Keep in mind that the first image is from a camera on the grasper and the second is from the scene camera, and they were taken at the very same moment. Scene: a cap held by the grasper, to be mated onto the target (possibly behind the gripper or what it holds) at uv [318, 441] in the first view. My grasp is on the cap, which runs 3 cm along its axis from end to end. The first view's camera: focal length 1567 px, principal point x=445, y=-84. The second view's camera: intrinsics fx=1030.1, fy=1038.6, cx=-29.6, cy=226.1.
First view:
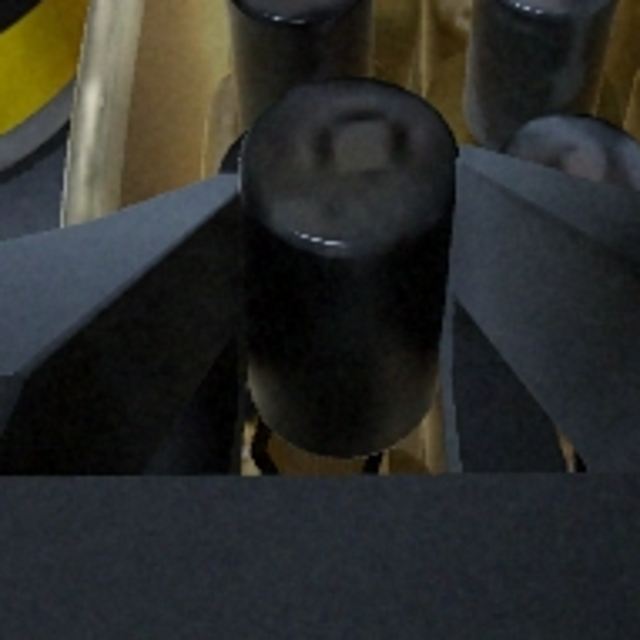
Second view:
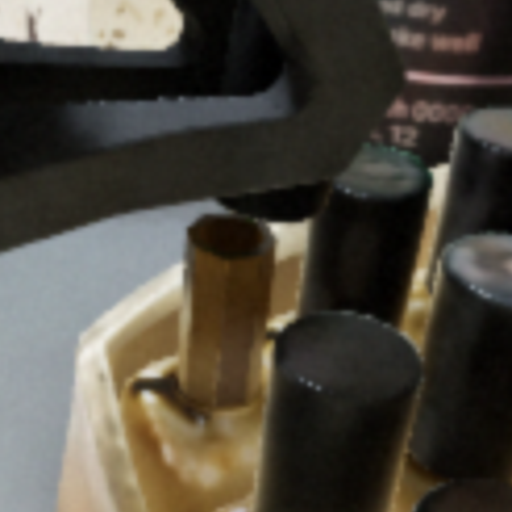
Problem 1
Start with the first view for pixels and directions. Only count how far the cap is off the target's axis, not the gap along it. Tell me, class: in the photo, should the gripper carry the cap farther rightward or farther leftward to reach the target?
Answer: It should carry it farther leftward.
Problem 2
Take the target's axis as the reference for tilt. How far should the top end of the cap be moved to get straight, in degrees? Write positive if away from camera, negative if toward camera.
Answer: -5.7°
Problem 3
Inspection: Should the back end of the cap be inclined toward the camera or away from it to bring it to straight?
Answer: The back end should be inclined 5.7° toward the camera.
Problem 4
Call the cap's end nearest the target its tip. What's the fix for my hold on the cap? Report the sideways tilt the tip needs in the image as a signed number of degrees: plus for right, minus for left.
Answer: 1.7°
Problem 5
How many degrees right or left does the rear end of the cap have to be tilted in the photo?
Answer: 1.7° left.
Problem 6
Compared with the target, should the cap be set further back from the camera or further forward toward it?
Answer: Further forward
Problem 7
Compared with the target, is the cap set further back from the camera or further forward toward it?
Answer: Further back
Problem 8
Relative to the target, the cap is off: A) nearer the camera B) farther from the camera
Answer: B
